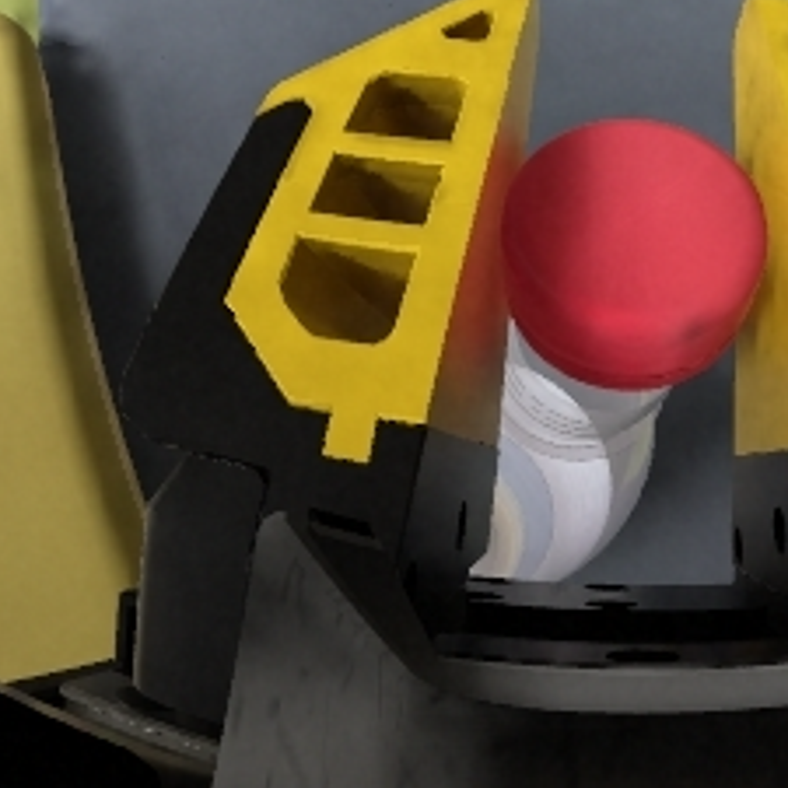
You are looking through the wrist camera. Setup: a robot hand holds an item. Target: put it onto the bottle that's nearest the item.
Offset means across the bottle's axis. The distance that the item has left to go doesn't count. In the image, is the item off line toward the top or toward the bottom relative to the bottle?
Toward the bottom
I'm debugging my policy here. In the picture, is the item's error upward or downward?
Downward
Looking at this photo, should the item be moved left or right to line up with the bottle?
It should be moved right.
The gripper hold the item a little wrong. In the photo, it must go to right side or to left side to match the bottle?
Right side
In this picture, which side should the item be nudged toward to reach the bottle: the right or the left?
It should be nudged toward the right.
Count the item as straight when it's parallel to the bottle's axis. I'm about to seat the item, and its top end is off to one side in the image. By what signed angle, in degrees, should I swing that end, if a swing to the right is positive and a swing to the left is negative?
15°
